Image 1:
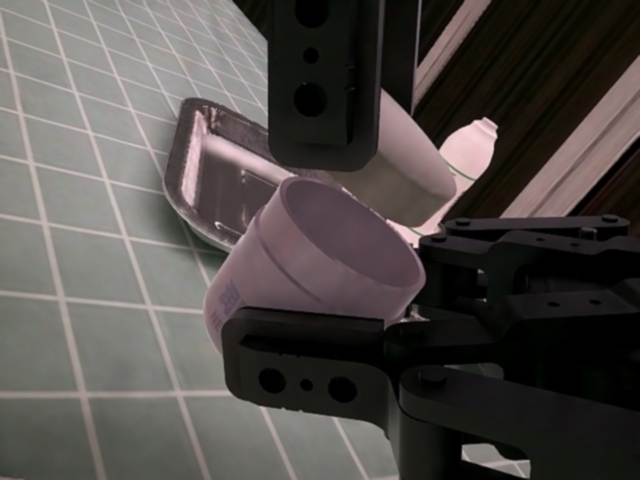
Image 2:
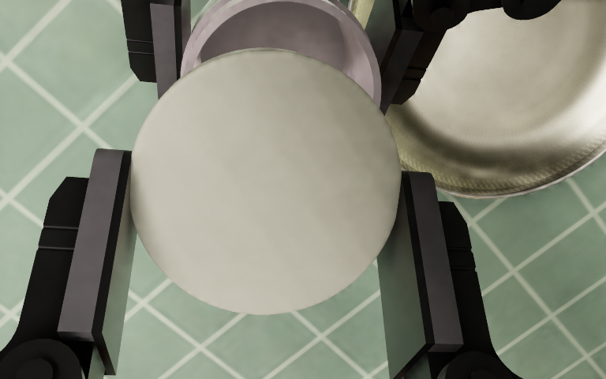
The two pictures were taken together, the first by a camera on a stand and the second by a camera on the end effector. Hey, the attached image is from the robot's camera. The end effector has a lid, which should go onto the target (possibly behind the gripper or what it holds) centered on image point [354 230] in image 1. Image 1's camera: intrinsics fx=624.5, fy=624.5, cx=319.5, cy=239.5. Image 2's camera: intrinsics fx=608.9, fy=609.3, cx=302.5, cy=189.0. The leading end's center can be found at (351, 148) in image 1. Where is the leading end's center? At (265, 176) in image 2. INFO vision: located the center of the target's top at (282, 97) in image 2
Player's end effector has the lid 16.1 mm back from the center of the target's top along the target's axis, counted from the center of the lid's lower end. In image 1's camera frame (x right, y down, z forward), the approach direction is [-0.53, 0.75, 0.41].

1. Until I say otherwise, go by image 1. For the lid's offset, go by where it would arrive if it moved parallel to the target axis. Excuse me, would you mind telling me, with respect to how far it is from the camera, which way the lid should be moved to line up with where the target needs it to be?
Nearer the camera
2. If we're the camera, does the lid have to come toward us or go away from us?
toward us
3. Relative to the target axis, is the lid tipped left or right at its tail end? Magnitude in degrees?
right, 10 degrees
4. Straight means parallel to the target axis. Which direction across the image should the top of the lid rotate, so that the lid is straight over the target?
Left
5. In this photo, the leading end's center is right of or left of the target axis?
left
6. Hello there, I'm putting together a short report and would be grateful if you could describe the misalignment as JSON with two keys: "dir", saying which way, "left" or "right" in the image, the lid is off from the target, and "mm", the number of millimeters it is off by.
{"dir": "left", "mm": 13}
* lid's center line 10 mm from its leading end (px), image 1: (379, 120)
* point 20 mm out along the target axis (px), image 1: (399, 169)
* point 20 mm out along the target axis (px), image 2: (290, 126)
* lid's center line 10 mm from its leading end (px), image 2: (268, 188)
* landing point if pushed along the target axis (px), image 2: (262, 148)
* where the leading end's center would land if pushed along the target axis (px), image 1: (318, 197)
